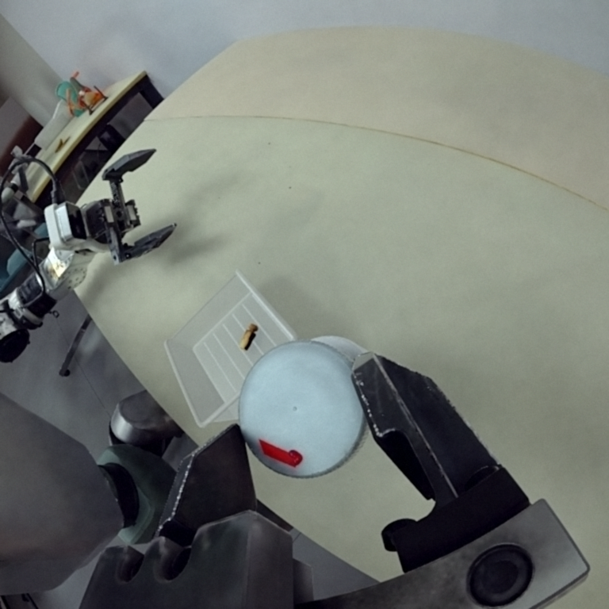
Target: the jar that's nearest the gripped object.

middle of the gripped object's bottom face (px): (306, 409)
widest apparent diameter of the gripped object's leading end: 132 px
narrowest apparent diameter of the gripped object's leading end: 124 px
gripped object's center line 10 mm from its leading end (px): (294, 408)
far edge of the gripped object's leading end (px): (252, 390)
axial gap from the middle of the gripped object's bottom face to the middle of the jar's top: 17 mm
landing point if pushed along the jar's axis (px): (318, 411)
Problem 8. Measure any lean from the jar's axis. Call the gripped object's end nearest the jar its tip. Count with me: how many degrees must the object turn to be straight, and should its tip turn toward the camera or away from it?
4 degrees, away from the camera.
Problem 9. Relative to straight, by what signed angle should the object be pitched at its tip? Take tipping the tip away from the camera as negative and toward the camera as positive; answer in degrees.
-4°
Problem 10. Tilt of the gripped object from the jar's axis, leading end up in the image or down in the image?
up
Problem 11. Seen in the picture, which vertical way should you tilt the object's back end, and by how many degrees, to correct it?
Up, 3°
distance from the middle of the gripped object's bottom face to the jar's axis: 11 mm
